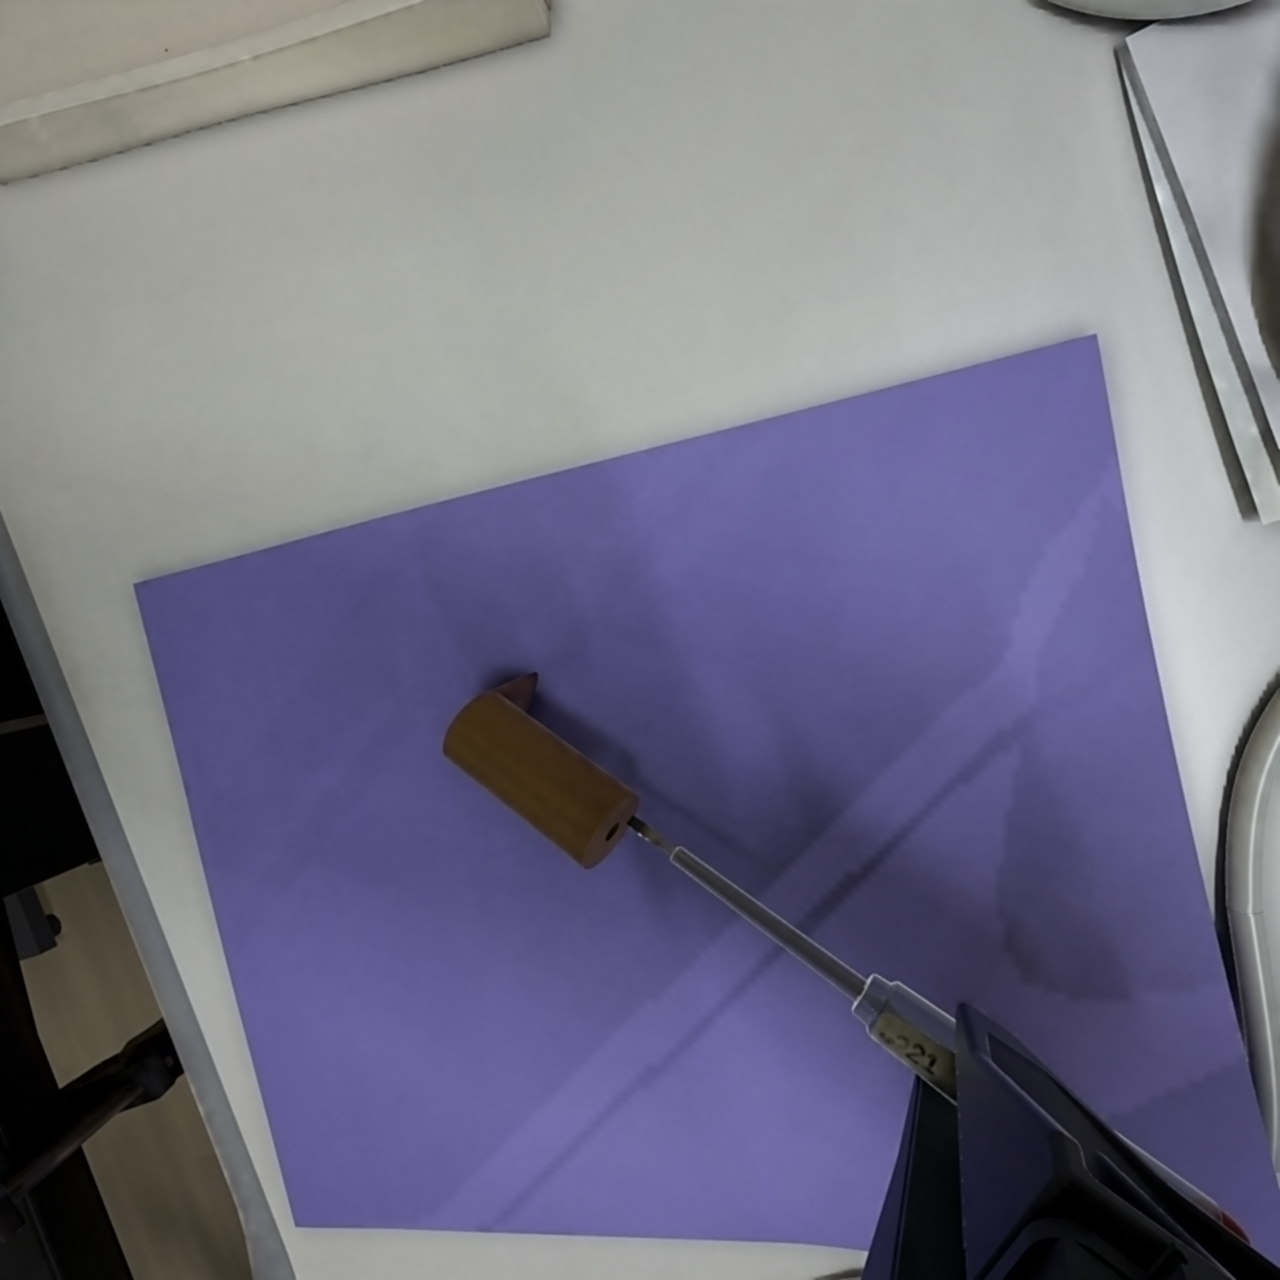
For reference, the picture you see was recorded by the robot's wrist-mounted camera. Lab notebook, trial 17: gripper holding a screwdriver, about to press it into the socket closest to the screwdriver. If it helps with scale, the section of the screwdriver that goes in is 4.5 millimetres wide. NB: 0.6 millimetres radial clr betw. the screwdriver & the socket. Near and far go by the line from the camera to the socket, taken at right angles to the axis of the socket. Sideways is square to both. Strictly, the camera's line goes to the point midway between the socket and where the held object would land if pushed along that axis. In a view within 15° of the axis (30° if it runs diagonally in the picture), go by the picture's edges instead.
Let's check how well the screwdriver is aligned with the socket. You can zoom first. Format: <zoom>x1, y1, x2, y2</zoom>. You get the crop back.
<zoom>570, 760, 730, 920</zoom>
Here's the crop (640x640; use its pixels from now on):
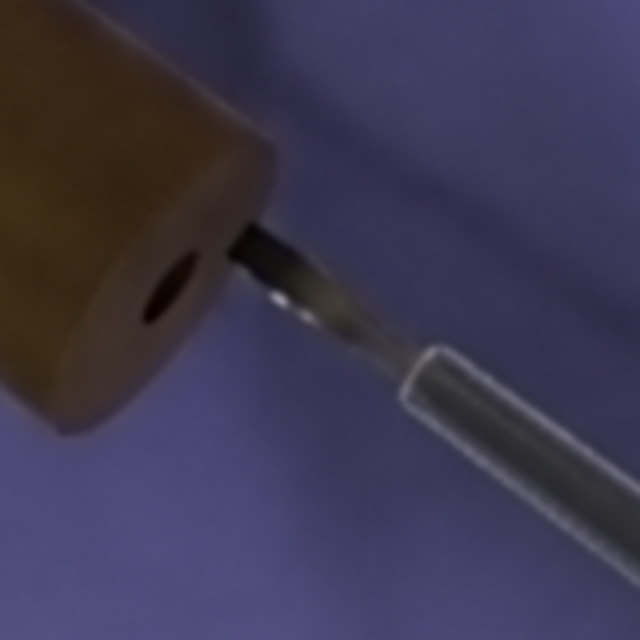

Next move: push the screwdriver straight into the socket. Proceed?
Not yet. Move the screwdriver 5.0 mm toward the bottom of the picture. Then guide it straight in.

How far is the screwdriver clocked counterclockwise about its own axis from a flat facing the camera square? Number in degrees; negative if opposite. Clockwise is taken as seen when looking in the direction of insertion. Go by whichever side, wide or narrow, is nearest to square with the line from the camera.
-12

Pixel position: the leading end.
(238, 238)

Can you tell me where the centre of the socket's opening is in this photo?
(170, 287)

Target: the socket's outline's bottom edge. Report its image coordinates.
(143, 325)

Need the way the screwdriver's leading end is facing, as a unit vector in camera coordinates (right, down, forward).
[-0.79, -0.49, 0.37]

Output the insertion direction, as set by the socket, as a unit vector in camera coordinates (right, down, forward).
[-0.79, -0.49, 0.37]

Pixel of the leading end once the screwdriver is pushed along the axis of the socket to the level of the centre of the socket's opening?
(216, 221)
